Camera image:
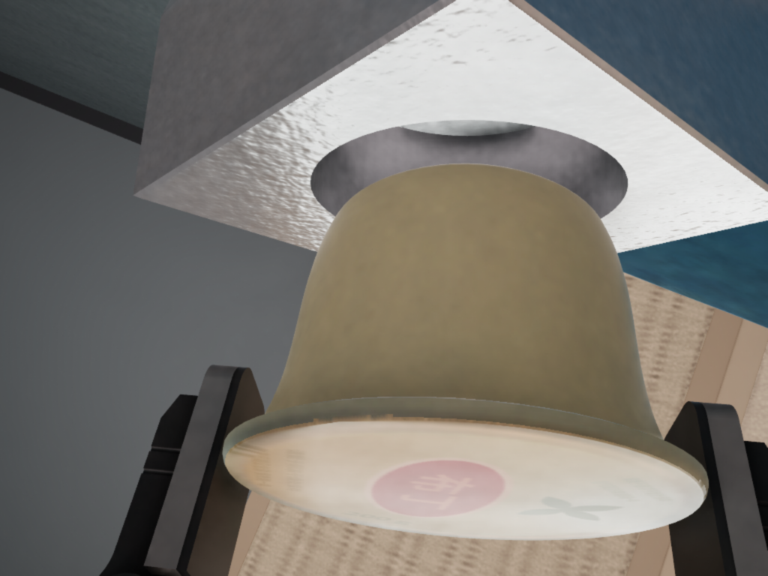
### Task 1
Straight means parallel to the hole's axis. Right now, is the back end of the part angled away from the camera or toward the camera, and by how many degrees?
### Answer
Toward the camera, 13.9 degrees
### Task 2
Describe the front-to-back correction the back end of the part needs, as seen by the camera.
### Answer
Leaning away from the camera
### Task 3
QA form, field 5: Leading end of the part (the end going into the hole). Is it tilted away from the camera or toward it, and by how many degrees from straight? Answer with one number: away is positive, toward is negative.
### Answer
13.9°
